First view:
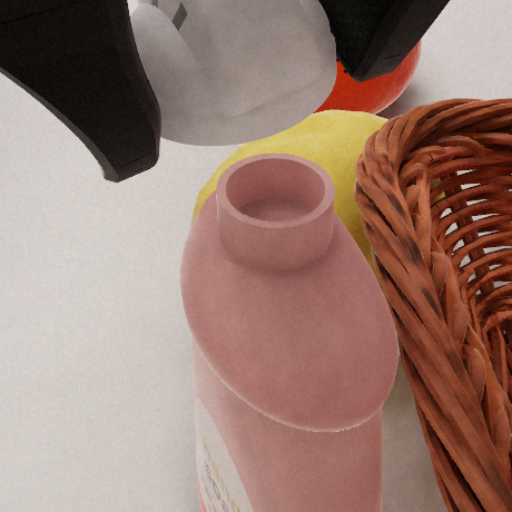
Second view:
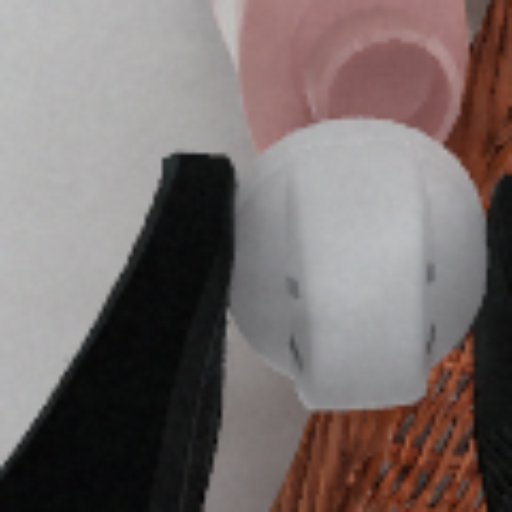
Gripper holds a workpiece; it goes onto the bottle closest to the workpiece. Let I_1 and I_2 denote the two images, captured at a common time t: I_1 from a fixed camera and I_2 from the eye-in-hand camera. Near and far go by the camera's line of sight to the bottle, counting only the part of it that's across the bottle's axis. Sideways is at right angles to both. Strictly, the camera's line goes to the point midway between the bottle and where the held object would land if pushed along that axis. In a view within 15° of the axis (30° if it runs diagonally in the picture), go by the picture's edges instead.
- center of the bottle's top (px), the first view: (274, 188)
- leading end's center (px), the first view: (229, 81)
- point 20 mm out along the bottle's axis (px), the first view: (274, 81)
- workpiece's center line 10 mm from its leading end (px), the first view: (219, 16)
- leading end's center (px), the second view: (352, 236)
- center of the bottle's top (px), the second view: (389, 100)
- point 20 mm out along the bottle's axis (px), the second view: (426, 168)
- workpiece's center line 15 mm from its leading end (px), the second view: (363, 316)
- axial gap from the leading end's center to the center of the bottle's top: 25 mm
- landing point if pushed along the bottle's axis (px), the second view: (316, 139)
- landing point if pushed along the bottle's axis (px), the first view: (235, 223)

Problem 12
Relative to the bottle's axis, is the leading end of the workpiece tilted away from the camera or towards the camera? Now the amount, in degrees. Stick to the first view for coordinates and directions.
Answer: away, 4°

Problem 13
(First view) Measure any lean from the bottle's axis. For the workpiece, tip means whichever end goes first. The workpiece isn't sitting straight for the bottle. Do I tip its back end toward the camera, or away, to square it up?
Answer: Away

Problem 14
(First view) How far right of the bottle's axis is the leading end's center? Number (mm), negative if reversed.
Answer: -6

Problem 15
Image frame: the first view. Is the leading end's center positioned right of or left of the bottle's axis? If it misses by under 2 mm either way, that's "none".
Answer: left

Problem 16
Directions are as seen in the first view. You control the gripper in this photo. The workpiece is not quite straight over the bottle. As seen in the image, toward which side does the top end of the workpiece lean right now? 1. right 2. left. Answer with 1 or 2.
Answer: 2

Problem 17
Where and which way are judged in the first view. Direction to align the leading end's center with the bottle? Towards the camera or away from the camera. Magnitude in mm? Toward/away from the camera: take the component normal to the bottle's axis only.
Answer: away, 8 mm

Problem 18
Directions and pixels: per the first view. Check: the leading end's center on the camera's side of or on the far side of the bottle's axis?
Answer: camera's side

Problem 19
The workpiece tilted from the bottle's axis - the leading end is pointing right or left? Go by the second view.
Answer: right
